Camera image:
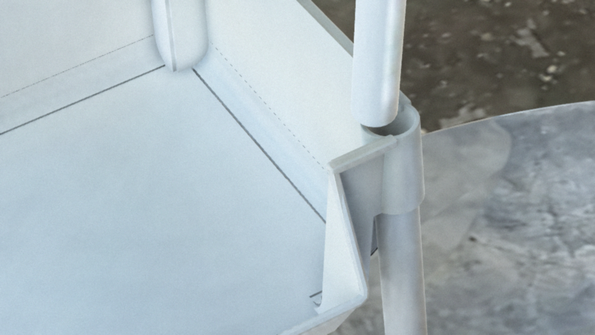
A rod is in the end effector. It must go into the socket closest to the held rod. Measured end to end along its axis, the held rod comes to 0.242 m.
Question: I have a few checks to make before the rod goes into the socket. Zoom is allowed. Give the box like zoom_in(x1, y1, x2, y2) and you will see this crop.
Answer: zoom_in(240, 0, 480, 240)
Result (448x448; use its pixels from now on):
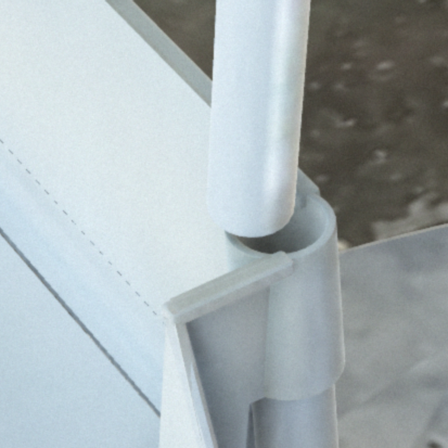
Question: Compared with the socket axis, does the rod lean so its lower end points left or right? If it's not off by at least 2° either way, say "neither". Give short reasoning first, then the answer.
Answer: Lower end at [250, 205]
30 mm back along its center line: [258, 74]
If it were straight, that would be at [238, 61]
The difference has a component of 19.4 px right
At about 6.41 px/mm, that's 19.4 / 6.41 = 3.0 mm
Its top leans asin(3.0 / 30) = 6° that way, so its lower end points left
So: Left
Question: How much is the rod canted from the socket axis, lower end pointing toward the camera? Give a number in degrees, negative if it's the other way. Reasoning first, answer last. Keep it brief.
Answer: If it were straight, the rod would be seen about 49° from end-on
It's seen about 43° from end-on
Its top leans 49 - 43 = 6° toward the camera, so its lower end points away from the camera
So: -6
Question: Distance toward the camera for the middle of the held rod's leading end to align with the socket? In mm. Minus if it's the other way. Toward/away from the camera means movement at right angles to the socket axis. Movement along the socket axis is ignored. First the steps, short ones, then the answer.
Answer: Lower end at [250, 205], socket at [279, 222]
Gap along the axis ≈ 3.6 mm
Pushed straight in, it lands at [251, 222]
Its miss has a component of 2.7 px away from the camera
Scale that way ≈ 4.04 px/mm
Offset = 2.7 / 4.04 = 0.7 mm
So: +0.7
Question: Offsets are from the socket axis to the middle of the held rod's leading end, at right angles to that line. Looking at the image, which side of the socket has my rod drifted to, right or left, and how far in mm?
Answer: Left, 4.6 mm
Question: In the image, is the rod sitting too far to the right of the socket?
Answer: No
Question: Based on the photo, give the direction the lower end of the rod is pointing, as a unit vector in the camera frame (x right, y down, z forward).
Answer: [-0.01, 0.66, 0.75]
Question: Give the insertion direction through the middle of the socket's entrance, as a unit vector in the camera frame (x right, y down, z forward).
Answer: [0.09, 0.73, 0.67]
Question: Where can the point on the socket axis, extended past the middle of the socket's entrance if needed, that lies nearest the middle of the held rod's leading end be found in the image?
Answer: [278, 206]
